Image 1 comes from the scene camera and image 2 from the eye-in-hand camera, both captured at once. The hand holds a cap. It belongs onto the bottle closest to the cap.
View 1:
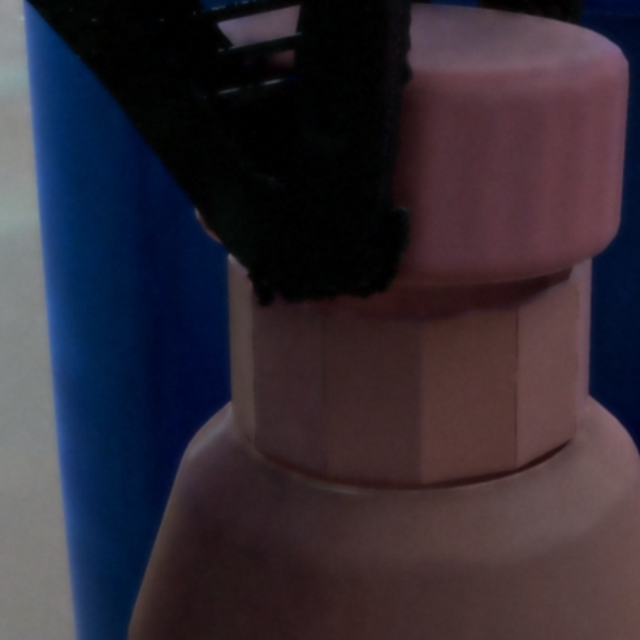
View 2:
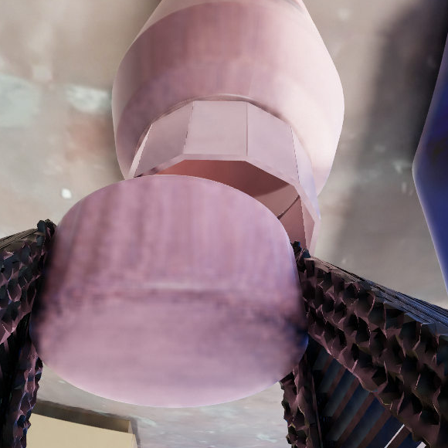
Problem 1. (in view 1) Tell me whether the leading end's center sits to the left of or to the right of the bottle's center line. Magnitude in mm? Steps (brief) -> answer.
Leading end at (407, 232), bottle at (410, 251)
Gap along the axis ≈ 6.5 mm
Pushed straight on, it lands at (407, 279)
Its miss has a component of 3.2 px to the left
Scale that way ≈ 7.71 px/mm
Offset = 3.2 / 7.71 = 0.4 mm
Answer: left, 0.4 mm
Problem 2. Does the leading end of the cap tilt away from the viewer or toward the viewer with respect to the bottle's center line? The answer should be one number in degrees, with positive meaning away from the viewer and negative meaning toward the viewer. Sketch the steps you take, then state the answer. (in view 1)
If it were straight, the cap would be seen about 69° from end-on
It's seen about 75° from end-on
Its tail end leans 75 - 69 = 6° away from the viewer, so its leading end points toward the viewer
Answer: -6
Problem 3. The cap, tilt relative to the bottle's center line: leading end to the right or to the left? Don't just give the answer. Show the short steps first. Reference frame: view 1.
Leading end at (407, 232)
20 mm back along its center line: (414, 78)
If it were straight, that would be at (407, 82)
The difference has a component of 7.3 px to the right
At about 8.02 px/mm, that's 7.3 / 8.02 = 0.9 mm
Its tail end leans asin(0.9 / 20) = 3° that way, so its leading end points to the left
Answer: left
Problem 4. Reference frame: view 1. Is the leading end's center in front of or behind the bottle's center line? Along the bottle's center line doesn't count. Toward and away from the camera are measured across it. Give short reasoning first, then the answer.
View 1: leading end at (407, 232), bottle at (410, 251)
View 2: leading end at (171, 261), bottle at (216, 237)
Let g be the gap along the axis, d the offset away from view 1's camera, and s the offset to the right in view 1
s ≈ -0.4 mm
In view 1 it looks 2.5 mm out along the axis: 0.93 g + 0.36 d = 2.5
In view 2 it looks -9.7 mm across the axis (right is positive): 0.96 d + 0.28 s = -9.7
Solving: g = 6.6 mm, d = -10.0 mm
Answer: in front
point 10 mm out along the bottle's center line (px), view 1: (410, 180)
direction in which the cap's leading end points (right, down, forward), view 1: [-0.06, 0.98, 0.21]
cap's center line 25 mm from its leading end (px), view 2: (167, 363)
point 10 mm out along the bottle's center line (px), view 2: (213, 271)
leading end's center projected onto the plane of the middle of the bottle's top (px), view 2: (174, 240)
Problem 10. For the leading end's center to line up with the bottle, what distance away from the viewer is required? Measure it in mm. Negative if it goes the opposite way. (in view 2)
-3.1
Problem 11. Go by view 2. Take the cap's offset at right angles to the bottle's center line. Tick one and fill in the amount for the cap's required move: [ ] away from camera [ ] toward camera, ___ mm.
Toward camera, 3.1 mm
